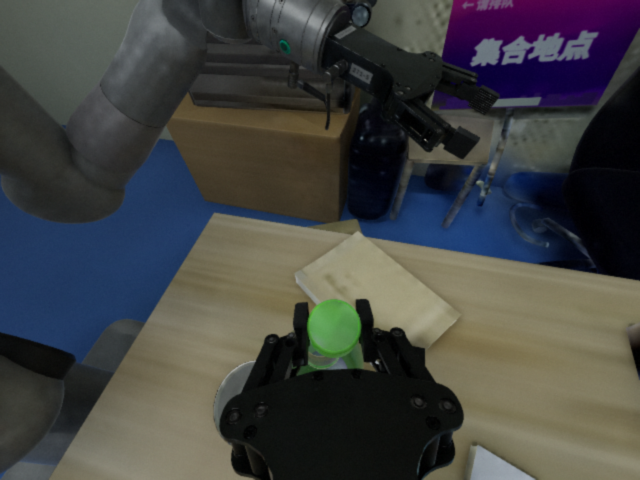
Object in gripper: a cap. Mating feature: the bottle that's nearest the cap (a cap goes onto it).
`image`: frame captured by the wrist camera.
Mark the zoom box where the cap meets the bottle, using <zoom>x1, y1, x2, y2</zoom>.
<zoom>260, 280, 390, 410</zoom>
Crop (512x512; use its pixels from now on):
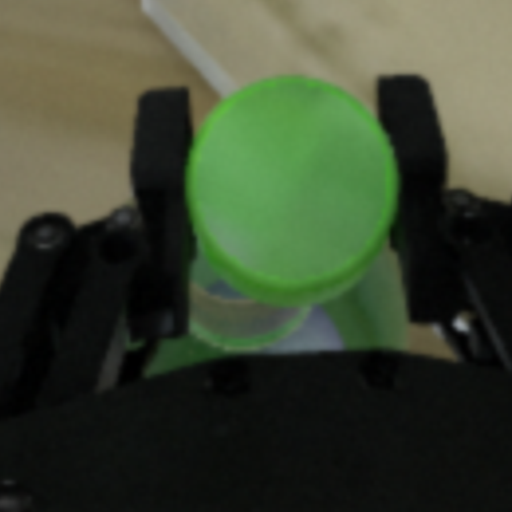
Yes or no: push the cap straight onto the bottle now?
No. Tilt the cap's tail end 8 degrees away from the camera, pivoting on its leading end. Shift the cap 7.8 mm left and 1.9 mm toward the camera. Then guide it straight on.
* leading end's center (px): [289, 200]
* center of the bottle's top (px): [240, 226]
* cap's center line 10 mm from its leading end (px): [289, 187]
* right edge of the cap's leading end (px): [389, 193]
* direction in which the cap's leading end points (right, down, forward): [0.05, 0.47, 0.88]
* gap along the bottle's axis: 4.9 mm
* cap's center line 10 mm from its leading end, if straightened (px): [289, 176]
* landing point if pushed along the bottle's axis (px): [290, 210]
